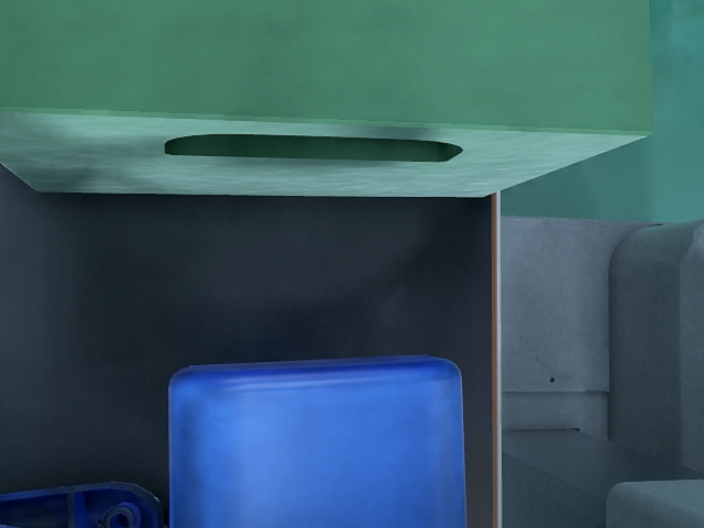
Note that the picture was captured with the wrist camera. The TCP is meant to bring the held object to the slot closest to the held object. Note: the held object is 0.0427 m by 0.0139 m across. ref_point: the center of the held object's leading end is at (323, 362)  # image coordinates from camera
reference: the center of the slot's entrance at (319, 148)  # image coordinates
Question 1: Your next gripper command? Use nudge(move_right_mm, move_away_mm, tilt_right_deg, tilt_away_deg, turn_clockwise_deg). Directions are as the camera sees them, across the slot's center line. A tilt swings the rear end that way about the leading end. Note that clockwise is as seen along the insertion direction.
nudge(-0.1, 0.1, 0, 0, -4)
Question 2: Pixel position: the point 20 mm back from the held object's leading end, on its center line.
(327, 504)
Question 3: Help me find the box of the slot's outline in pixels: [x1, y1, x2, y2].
[164, 133, 462, 161]
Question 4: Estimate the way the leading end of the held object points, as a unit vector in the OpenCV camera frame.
[-0.03, -1.00, 0.06]
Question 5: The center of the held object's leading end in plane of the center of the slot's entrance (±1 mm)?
No
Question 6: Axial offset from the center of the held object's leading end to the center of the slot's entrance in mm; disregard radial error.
31 mm
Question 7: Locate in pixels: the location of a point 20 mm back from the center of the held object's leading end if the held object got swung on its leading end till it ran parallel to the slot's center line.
(326, 504)
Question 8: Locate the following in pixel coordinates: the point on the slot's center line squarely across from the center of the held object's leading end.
(323, 362)
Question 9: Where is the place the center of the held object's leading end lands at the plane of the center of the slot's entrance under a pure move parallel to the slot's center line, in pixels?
(320, 148)
